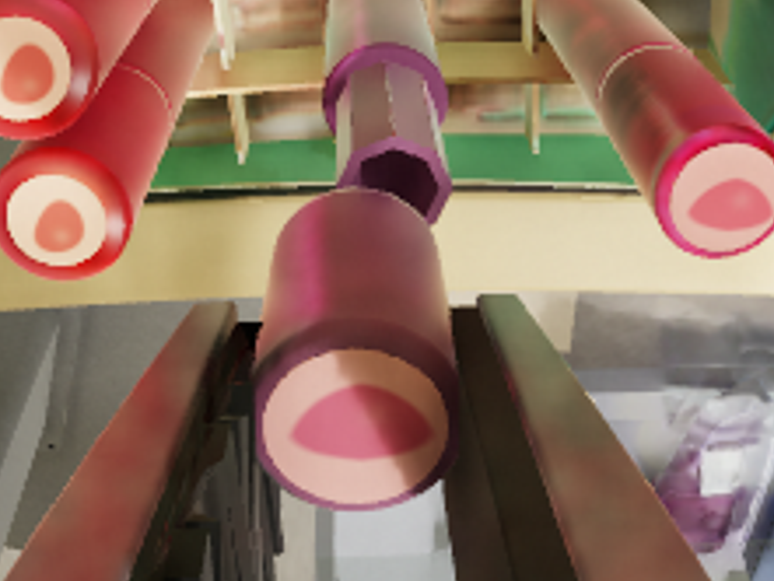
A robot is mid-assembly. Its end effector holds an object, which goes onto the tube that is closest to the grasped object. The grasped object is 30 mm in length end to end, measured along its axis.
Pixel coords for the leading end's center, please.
[356, 264]
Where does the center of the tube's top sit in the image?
[394, 189]
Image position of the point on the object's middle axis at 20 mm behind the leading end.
[355, 362]
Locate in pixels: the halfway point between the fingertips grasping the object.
[358, 403]
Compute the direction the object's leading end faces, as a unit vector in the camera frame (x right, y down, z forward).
[0.01, -0.60, 0.80]
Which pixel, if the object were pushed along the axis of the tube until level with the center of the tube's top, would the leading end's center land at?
[355, 211]
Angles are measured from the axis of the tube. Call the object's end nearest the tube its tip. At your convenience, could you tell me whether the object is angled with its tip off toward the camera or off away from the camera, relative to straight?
Away
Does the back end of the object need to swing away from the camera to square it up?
Yes
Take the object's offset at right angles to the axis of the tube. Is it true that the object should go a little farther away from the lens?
No
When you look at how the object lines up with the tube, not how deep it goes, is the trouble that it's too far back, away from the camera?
Yes
